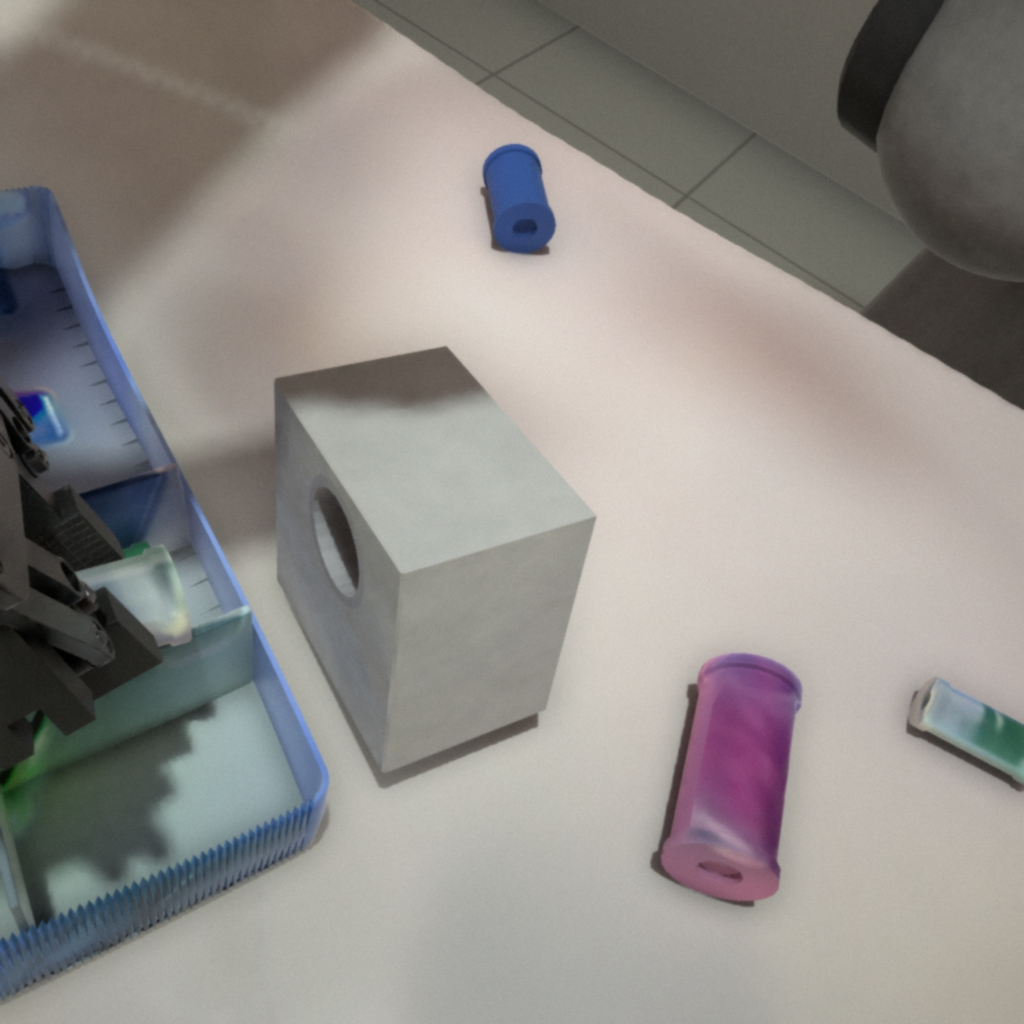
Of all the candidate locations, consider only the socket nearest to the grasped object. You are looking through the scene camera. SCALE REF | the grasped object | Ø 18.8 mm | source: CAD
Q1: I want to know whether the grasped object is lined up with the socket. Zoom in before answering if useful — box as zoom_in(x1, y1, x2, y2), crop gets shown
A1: zoom_in(40, 370, 400, 730)
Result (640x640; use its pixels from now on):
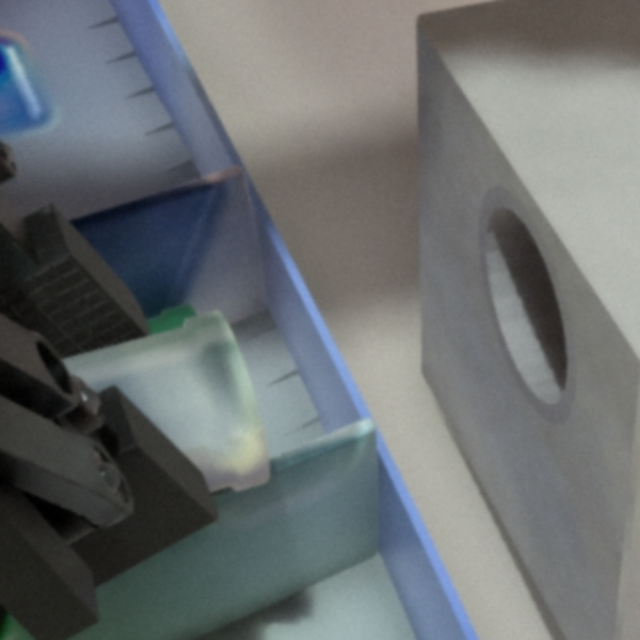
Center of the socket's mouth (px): (525,306)
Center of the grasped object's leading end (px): (240,396)
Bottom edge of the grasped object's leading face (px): (266,482)
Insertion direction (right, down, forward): [0.85, -0.24, 0.46]
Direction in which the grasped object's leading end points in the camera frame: [0.85, -0.25, 0.45]
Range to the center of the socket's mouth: 21.1 cm
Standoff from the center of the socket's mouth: 34 mm
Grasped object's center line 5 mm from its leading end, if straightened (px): (192,409)
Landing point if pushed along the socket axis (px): (537,314)
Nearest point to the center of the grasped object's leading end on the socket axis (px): (232,386)
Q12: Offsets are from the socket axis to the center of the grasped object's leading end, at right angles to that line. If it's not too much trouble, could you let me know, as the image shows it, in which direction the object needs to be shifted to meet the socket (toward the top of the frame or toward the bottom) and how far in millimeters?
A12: Toward the top of the frame, 1 mm
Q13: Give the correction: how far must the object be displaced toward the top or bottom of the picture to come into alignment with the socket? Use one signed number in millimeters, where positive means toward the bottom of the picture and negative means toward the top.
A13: -1 mm
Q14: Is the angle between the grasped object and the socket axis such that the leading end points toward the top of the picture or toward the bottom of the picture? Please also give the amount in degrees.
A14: Up, 1°
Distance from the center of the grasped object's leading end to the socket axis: 4 mm
